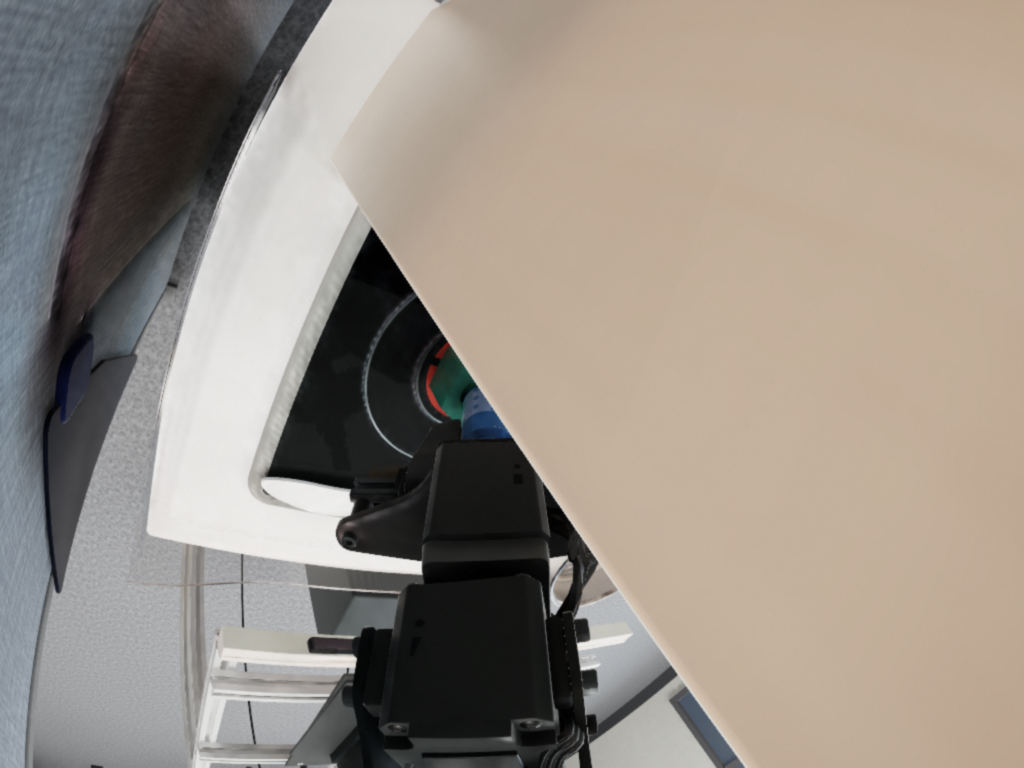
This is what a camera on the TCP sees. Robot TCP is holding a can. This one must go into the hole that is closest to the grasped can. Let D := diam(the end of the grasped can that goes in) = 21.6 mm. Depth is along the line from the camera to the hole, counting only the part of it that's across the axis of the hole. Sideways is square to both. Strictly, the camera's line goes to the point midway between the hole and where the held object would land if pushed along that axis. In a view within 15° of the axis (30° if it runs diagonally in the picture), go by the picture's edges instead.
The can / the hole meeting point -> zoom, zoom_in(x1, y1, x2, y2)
zoom_in(430, 350, 560, 480)
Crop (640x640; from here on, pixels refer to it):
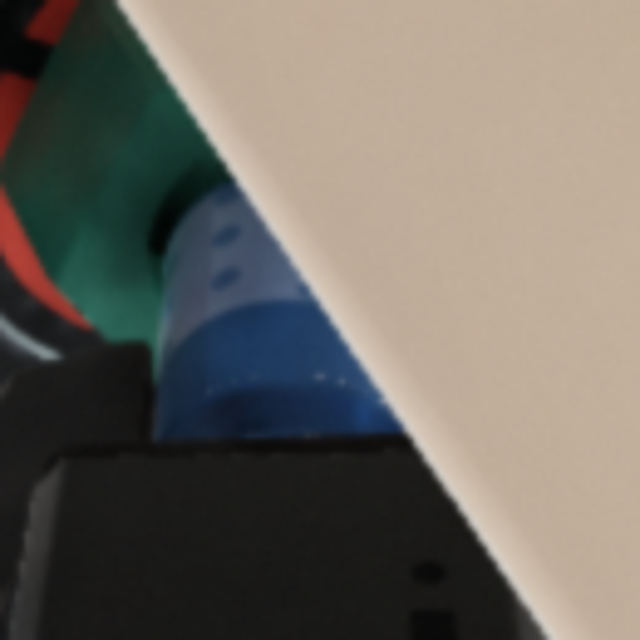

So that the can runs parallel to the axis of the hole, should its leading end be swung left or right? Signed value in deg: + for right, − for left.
-19

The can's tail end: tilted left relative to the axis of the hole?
yes

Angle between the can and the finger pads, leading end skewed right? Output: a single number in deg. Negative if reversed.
0

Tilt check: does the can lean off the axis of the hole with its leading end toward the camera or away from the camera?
away

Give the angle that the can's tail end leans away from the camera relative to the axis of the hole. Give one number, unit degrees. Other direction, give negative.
-10

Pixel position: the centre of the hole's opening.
(269, 232)

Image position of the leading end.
(286, 264)

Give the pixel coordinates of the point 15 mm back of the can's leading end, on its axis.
(287, 369)

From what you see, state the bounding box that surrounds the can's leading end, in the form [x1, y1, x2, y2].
[165, 163, 407, 358]

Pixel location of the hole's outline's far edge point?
(323, 311)

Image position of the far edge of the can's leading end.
(337, 350)

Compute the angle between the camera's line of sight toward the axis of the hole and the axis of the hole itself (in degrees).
40

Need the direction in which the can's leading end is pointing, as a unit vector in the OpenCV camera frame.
[-0.04, -0.56, 0.83]

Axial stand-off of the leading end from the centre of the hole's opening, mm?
4.7 mm

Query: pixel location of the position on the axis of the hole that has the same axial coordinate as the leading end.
(289, 261)

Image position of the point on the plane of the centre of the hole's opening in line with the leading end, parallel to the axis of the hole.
(267, 235)

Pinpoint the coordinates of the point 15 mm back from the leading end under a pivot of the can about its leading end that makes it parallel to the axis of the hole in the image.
(352, 361)
